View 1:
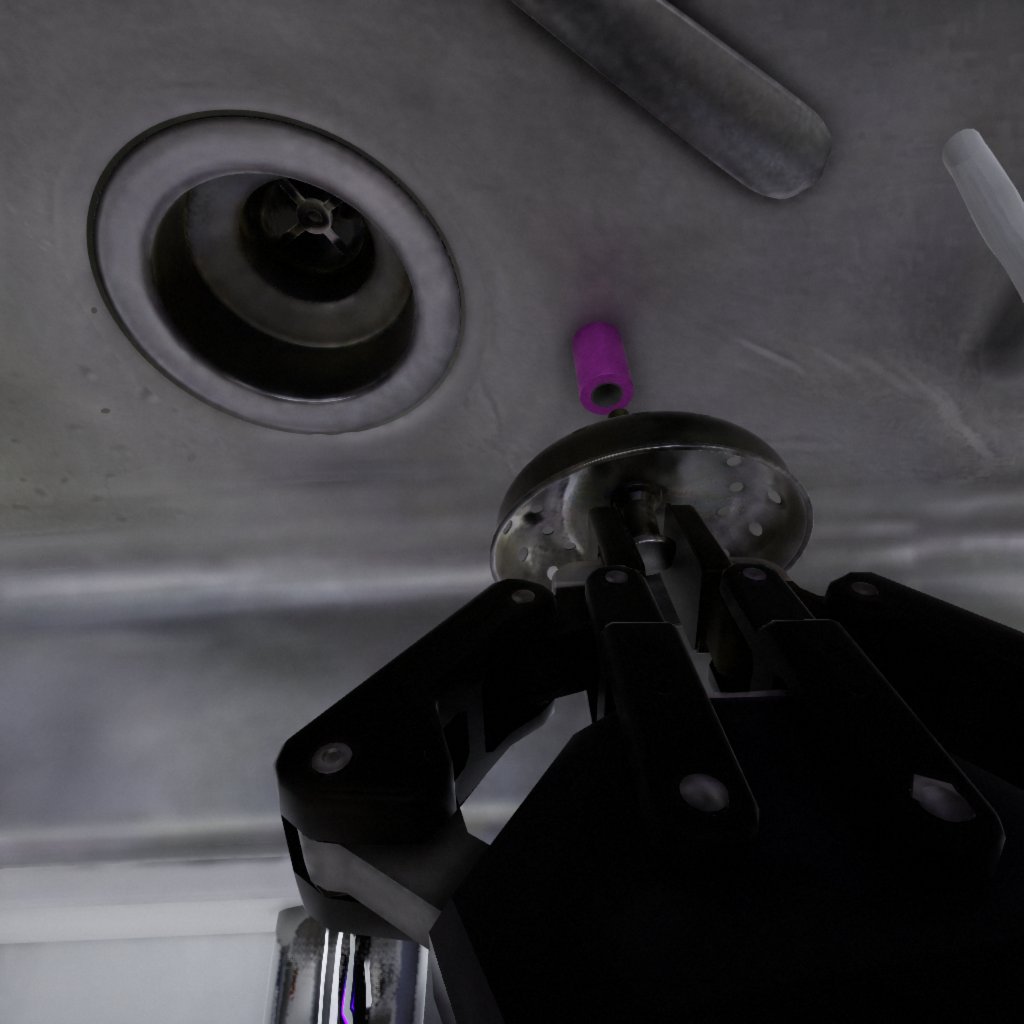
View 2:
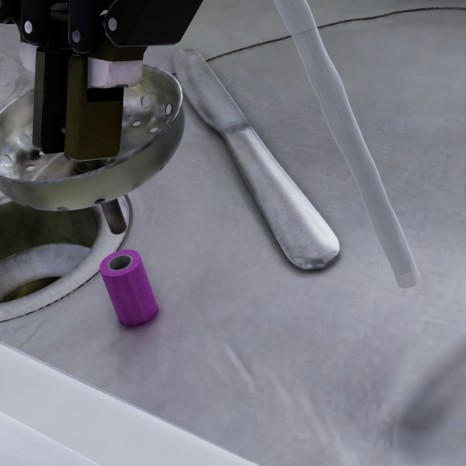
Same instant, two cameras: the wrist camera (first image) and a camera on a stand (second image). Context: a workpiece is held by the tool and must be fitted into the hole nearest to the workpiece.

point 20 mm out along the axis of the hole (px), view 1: (615, 439)
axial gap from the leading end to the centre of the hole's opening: 1.4 cm
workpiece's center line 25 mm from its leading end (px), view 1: (631, 476)
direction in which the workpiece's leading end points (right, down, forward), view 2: [0.24, 0.78, 0.57]
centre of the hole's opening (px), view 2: (120, 262)
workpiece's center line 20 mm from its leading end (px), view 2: (104, 189)
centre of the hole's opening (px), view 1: (606, 395)
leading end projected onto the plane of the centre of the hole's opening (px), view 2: (129, 257)
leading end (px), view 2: (119, 230)
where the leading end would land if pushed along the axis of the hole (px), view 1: (612, 384)
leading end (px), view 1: (618, 414)
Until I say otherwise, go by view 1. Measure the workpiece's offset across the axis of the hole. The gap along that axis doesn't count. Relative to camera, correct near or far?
Far
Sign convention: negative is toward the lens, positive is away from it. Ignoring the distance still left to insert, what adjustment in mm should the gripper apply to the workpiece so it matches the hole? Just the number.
4
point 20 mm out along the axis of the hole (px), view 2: (105, 222)
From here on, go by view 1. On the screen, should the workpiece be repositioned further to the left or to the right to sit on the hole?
It should be repositioned further to the left.
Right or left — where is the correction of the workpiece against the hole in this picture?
Left
